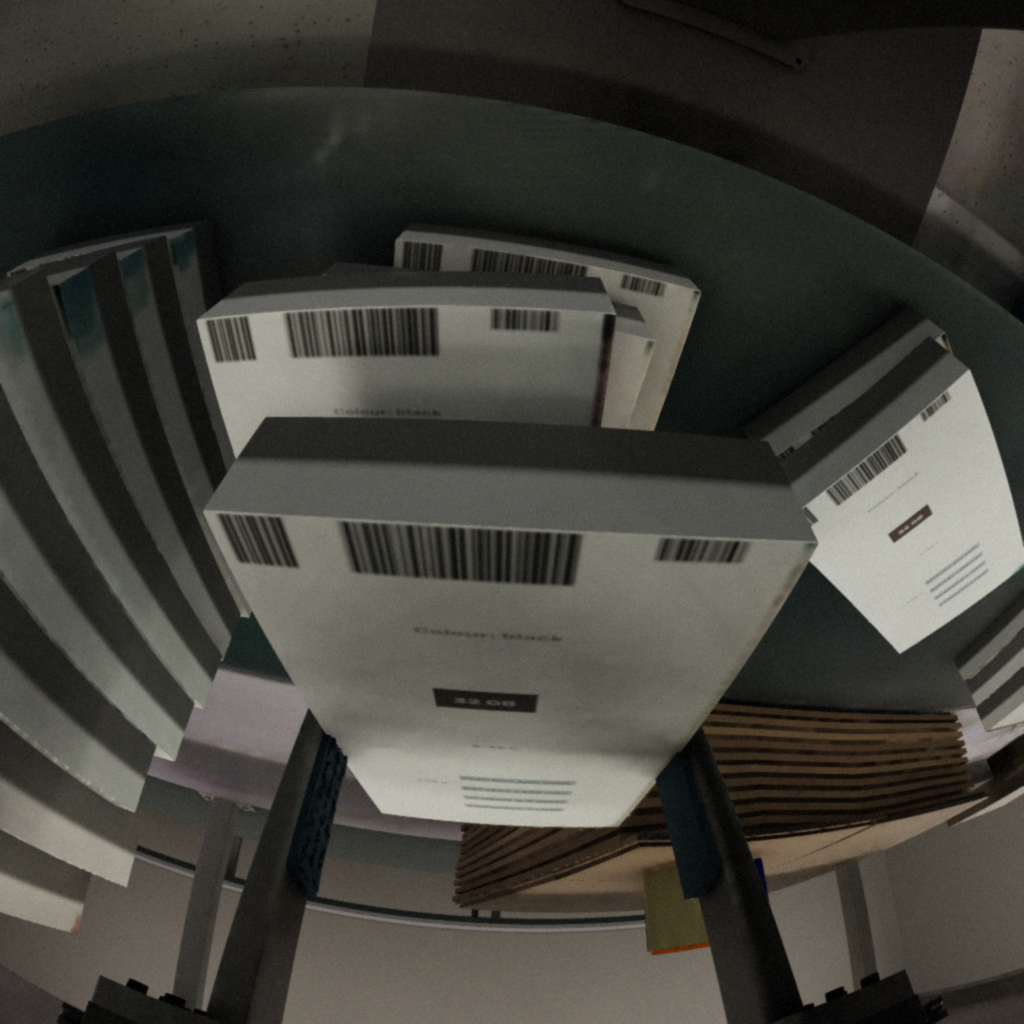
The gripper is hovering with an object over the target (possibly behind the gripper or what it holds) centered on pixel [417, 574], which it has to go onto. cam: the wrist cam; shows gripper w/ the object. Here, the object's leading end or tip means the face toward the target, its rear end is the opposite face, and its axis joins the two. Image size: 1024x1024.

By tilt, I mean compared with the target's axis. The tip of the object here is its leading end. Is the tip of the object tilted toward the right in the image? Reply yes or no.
yes
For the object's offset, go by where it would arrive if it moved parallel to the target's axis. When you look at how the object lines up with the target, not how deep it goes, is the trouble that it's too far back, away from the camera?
Yes
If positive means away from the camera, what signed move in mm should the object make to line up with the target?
-8.1 mm
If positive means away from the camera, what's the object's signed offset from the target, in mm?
+8.1 mm
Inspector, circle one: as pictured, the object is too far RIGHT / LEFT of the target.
Right
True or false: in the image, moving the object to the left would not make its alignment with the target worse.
True
